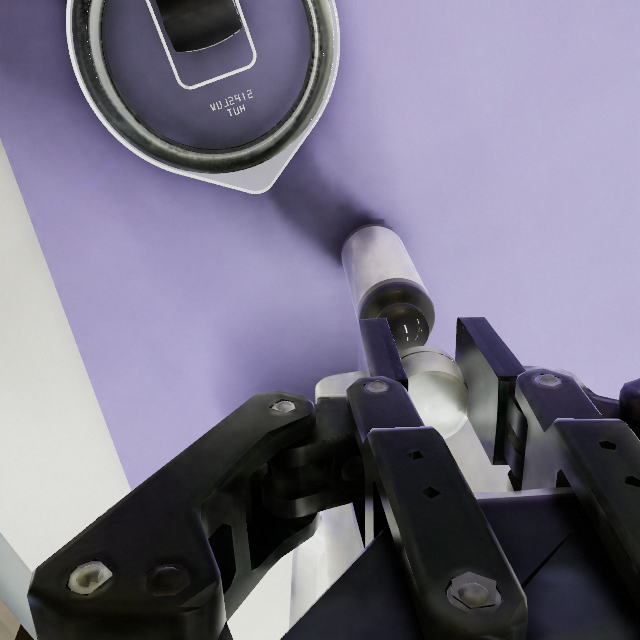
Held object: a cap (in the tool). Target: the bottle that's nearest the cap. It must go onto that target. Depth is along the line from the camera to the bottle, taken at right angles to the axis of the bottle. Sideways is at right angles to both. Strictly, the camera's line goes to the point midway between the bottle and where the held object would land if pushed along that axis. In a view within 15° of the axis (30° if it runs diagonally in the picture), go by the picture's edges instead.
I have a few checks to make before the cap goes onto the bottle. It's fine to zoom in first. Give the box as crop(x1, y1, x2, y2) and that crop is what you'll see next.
crop(320, 260, 480, 420)
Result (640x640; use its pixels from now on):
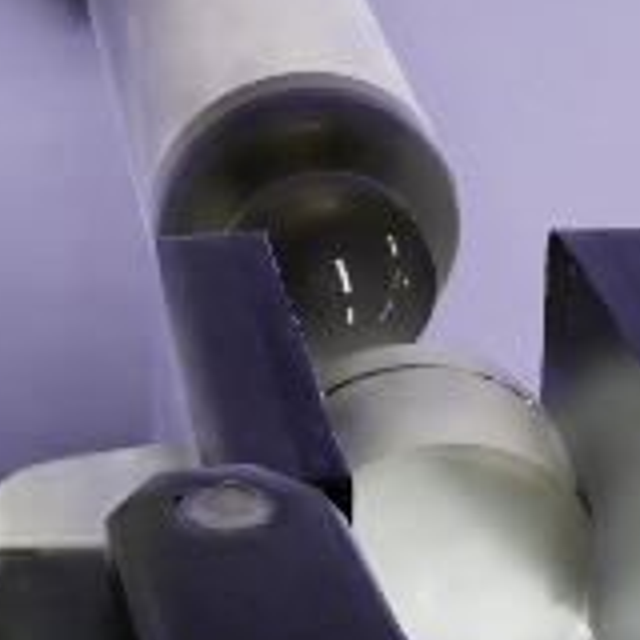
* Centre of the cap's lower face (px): [400, 487]
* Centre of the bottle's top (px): [329, 295]
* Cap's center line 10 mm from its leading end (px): [429, 564]
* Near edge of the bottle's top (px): [296, 205]
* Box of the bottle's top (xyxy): [222, 198, 437, 388]
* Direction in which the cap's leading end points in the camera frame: [-0.04, -0.40, 0.92]
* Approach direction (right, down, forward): [-0.06, -0.45, 0.89]
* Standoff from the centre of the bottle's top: 0.0242 m
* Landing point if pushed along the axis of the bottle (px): [336, 314]
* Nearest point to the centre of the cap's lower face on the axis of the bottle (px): [393, 467]

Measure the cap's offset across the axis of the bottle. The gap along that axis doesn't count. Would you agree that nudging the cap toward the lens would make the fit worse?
No

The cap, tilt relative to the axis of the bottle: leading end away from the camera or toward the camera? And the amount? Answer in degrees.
Away, 4°

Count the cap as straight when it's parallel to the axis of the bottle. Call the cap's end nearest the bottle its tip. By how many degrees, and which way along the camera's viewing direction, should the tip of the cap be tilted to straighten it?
4° toward the camera
